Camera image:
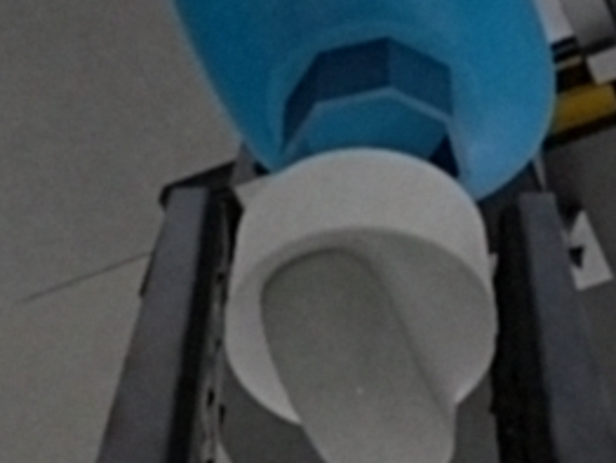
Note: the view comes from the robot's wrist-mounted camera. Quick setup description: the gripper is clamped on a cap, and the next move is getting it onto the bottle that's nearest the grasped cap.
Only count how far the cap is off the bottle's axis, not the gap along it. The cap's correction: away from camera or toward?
Away from the camera.
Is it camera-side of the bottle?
Yes.
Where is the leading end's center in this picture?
(361, 248)
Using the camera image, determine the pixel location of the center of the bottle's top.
(376, 165)
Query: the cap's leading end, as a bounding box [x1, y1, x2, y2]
[238, 149, 485, 340]
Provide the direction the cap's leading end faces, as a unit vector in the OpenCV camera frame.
[-0.04, -0.48, 0.88]
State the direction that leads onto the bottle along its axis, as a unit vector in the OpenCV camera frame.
[-0.05, -0.48, 0.87]
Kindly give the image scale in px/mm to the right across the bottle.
7.2
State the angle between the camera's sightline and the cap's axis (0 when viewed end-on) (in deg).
41
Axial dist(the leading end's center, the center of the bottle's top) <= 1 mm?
no
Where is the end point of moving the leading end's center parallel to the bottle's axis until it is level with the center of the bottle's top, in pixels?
(361, 155)
